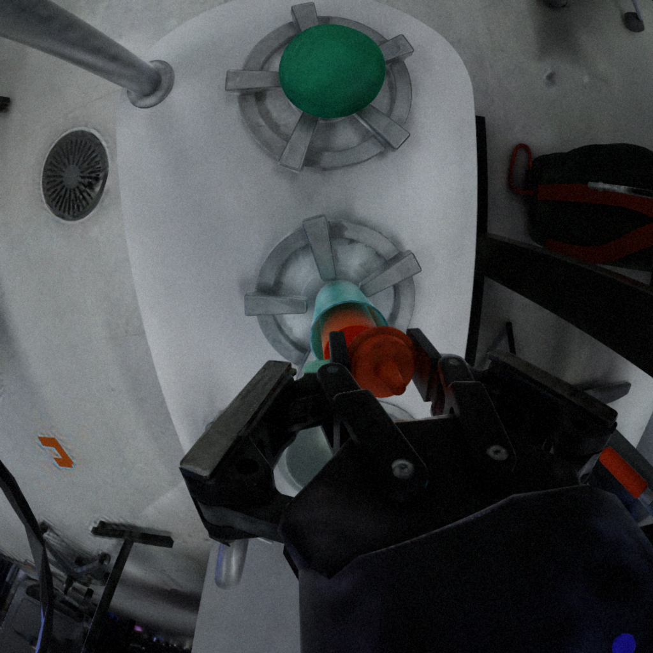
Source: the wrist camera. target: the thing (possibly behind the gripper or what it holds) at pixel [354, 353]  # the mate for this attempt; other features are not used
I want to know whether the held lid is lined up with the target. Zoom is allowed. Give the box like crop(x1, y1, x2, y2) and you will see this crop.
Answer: crop(270, 250, 470, 450)
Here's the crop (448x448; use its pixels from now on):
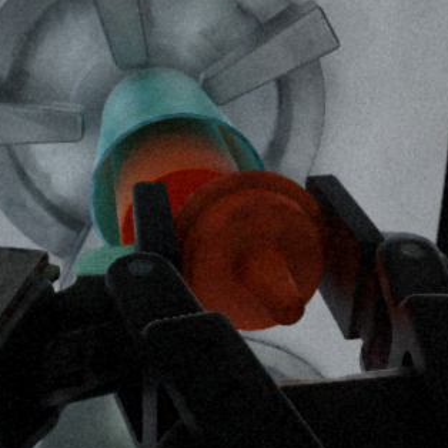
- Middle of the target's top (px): (190,231)
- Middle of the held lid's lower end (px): (246,250)
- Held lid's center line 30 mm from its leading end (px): (289,311)
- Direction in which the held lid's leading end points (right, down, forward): [-0.11, -0.26, 0.96]
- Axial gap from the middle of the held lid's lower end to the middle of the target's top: 27.3 mm
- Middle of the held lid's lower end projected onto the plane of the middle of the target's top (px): (224,196)

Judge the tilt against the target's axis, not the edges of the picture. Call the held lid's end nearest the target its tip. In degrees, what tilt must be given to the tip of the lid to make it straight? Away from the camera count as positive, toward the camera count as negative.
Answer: -6°

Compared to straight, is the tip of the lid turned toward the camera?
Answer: No

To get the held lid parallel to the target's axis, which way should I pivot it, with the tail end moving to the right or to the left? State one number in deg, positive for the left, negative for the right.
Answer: 6

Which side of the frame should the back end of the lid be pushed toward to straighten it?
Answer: Left

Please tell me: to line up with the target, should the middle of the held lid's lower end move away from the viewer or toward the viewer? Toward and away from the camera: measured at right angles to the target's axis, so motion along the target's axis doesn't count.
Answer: Away

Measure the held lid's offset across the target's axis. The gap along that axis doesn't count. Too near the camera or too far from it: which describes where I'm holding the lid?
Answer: Too near the camera.
